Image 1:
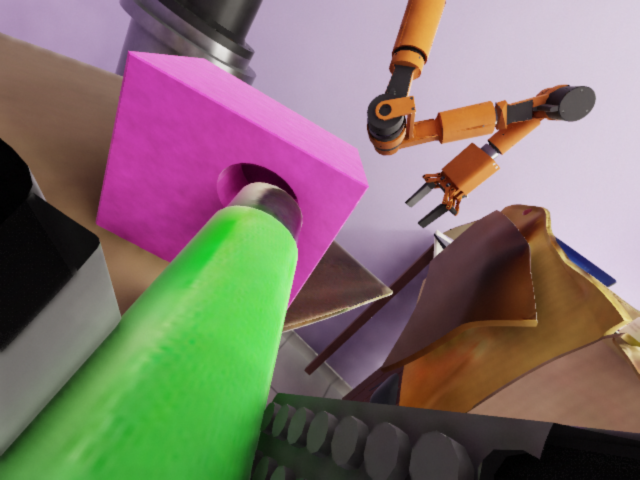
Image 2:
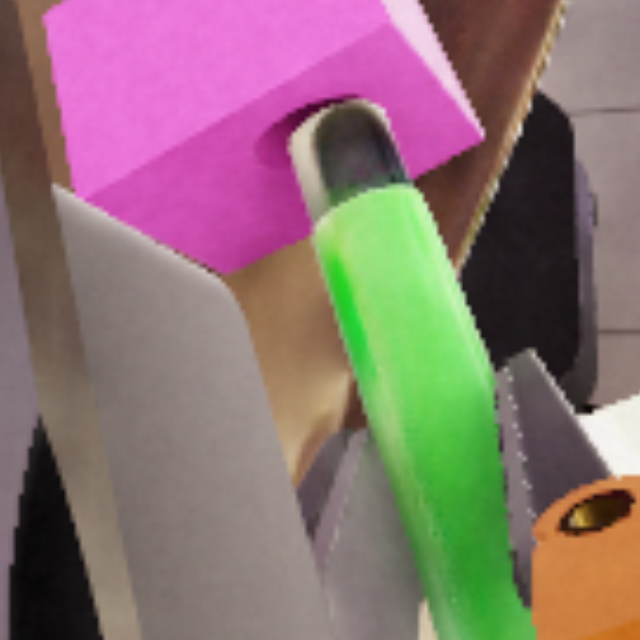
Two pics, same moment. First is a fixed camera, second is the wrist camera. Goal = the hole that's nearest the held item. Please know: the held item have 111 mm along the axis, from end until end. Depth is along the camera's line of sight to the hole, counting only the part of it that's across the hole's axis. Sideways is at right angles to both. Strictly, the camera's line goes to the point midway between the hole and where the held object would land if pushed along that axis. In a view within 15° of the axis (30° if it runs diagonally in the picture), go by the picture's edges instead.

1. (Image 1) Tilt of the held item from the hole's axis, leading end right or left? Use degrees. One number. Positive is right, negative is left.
1

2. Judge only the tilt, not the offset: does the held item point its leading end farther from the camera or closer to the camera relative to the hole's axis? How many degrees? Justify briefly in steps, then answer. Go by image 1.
Leading end at (272, 206)
50 mm back along its center line: (204, 342)
If it were straight, that would be at (208, 348)
The difference has a component of 4.0 px closer to the camera
At about 4.91 px/mm, that's 4.0 / 4.91 = 0.8 mm
Its back end leans asin(0.8 / 50) = 1° that way, so its leading end points farther from the camera
Answer: 1° farther

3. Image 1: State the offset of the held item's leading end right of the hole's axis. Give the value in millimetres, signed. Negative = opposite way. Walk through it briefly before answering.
Leading end at (272, 206), hole at (258, 200)
Gap along the axis ≈ 0.7 mm
Pushed straight in, it lands at (272, 205)
Its miss has a component of 15.2 px right
Scale that way ≈ 3.59 px/mm
Offset = 15.2 / 3.59 = 4.2 mm
Answer: 4.2
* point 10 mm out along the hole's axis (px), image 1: (250, 214)
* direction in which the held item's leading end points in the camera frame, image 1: [0.05, -0.47, 0.88]
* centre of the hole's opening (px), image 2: (314, 132)
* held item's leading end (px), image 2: (333, 123)
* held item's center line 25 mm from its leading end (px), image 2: (374, 238)
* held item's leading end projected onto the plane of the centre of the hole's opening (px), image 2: (332, 121)

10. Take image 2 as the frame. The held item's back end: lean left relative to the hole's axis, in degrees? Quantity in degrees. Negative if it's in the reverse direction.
1
